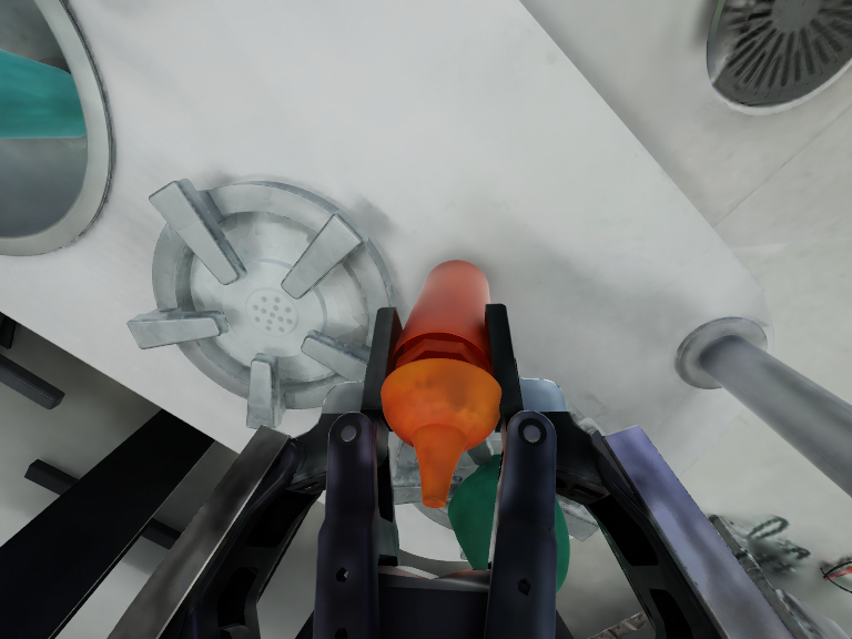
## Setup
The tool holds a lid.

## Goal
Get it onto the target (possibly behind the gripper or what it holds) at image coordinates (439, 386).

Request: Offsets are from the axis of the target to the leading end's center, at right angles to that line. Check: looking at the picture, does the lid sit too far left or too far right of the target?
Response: Too far right
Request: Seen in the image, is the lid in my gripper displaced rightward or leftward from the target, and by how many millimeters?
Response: Rightward, 0.6 mm
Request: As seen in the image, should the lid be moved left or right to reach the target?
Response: Left
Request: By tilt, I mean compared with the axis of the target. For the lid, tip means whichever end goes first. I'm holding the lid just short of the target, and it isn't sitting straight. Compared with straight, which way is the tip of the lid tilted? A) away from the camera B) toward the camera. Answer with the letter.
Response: B
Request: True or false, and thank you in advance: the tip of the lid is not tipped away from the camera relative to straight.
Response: True
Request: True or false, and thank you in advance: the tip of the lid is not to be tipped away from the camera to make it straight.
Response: False
